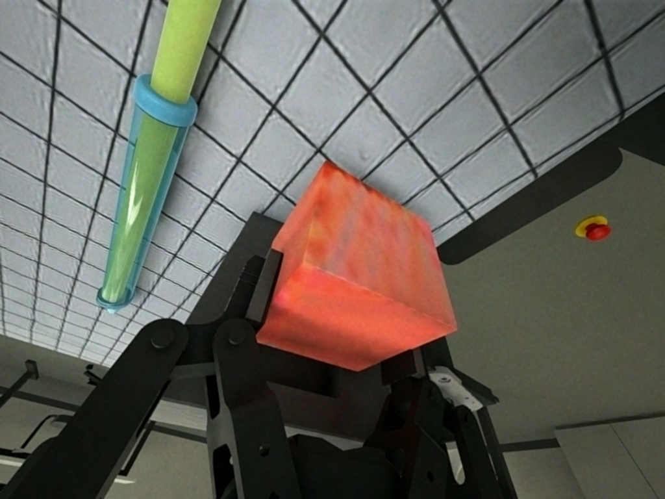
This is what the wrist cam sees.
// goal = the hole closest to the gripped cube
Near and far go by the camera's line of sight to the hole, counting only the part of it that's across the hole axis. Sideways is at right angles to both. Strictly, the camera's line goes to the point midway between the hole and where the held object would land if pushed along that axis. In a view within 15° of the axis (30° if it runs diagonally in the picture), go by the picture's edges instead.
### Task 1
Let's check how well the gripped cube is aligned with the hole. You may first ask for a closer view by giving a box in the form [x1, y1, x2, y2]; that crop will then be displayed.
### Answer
[100, 80, 450, 430]
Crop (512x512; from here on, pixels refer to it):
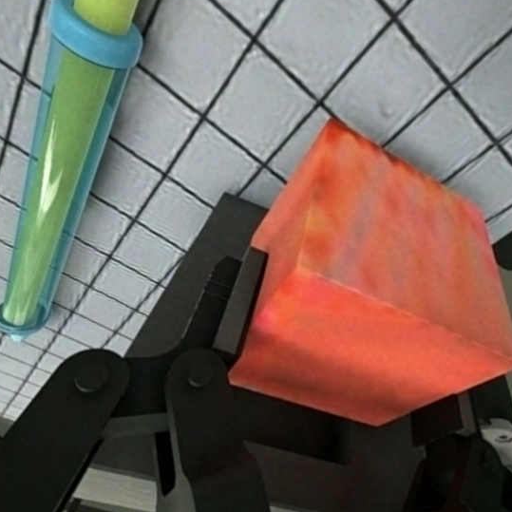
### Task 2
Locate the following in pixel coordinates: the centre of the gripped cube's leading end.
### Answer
(310, 324)
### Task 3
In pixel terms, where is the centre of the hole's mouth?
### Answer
(279, 352)
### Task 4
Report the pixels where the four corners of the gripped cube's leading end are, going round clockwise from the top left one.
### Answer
(253, 235), (378, 291), (378, 428), (202, 377)
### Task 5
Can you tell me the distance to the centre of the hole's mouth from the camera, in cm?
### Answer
16.0 cm
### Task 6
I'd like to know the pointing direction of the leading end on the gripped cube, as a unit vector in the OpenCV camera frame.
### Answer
[-0.51, 0.58, 0.64]
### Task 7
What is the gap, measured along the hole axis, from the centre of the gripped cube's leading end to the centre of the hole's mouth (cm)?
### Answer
1.08 cm
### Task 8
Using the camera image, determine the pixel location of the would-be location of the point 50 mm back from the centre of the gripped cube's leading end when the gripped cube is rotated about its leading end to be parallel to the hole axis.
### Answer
(360, 247)
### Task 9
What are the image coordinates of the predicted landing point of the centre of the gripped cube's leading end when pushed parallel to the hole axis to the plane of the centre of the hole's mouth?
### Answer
(302, 336)
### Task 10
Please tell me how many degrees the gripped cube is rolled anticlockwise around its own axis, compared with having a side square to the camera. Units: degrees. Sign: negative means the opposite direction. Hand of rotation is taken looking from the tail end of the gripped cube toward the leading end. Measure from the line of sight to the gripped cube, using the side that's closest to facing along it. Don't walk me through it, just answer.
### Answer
31.3
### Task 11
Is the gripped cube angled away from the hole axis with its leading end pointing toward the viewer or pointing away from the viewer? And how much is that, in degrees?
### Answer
Away, 1.2°
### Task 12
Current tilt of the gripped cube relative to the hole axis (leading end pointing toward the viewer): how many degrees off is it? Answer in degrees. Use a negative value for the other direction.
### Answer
-1.2
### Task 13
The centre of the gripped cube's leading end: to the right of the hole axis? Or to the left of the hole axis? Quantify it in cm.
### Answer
Right, 0.49 cm
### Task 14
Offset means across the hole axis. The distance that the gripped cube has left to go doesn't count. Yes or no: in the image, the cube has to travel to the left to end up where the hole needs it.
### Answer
Yes
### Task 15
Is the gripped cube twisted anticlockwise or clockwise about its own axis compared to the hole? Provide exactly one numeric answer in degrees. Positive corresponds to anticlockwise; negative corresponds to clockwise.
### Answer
2.2
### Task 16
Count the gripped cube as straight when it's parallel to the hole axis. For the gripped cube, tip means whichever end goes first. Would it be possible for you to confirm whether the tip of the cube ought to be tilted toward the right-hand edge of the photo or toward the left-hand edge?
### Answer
It ought to be tilted toward the right-hand edge.
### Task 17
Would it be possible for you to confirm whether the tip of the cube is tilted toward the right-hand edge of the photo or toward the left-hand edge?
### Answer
It is tilted toward the left-hand edge.
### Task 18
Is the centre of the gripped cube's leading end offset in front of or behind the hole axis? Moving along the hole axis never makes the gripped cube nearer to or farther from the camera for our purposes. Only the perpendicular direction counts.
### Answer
Behind
